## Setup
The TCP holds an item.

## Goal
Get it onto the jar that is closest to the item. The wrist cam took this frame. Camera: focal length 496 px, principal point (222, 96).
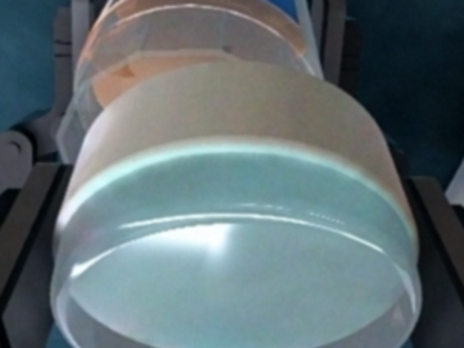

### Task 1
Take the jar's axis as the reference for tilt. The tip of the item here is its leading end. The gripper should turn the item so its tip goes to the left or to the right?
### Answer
So the tip goes to the right.
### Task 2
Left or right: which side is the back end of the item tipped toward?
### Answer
Right
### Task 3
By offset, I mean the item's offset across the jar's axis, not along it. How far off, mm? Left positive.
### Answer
-10 mm
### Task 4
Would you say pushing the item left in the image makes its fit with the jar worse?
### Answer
No
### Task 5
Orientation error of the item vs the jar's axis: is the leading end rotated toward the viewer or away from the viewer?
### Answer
toward
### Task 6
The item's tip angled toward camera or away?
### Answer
toward
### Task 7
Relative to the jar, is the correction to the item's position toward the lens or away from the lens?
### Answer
Toward the lens
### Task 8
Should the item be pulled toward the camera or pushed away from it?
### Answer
pulled
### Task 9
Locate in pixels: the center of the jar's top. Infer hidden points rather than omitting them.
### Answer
(191, 164)
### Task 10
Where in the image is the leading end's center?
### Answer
(233, 186)
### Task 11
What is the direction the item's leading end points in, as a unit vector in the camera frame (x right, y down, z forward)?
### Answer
[0.01, -0.61, 0.79]
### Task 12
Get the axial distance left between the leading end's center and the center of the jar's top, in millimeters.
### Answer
4 mm
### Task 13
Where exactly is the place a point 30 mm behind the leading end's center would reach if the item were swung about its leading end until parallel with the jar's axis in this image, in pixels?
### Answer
(230, 311)
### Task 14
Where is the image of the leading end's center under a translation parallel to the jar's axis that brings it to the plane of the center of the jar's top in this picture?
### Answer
(233, 174)
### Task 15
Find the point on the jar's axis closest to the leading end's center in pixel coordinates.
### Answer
(190, 177)
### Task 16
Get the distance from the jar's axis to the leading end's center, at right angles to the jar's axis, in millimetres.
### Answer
10 mm
